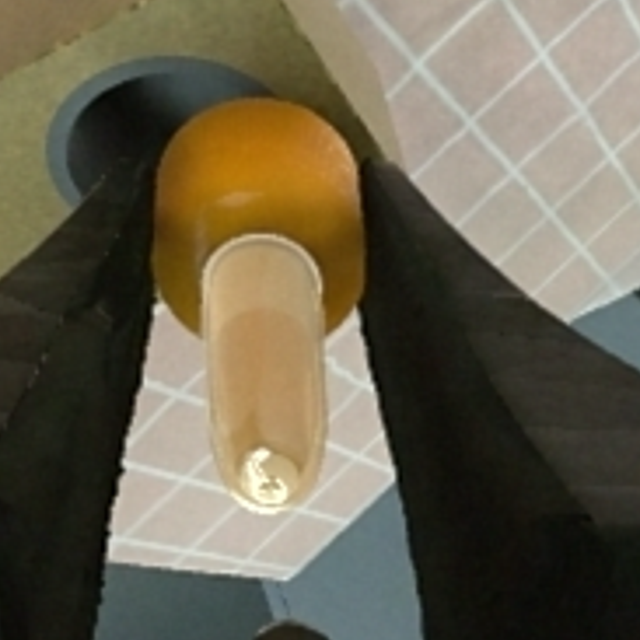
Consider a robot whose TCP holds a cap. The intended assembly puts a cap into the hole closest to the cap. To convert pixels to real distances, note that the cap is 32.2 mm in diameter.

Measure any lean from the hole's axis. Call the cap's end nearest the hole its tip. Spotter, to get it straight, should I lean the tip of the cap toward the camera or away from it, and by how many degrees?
Toward the camera, 12°
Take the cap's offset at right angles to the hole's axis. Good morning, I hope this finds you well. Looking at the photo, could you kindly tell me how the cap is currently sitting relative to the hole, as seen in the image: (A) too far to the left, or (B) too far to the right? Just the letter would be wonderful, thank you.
B
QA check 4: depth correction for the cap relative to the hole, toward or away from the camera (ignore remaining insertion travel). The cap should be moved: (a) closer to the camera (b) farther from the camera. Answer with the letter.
b
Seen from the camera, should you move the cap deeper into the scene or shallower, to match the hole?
Deeper
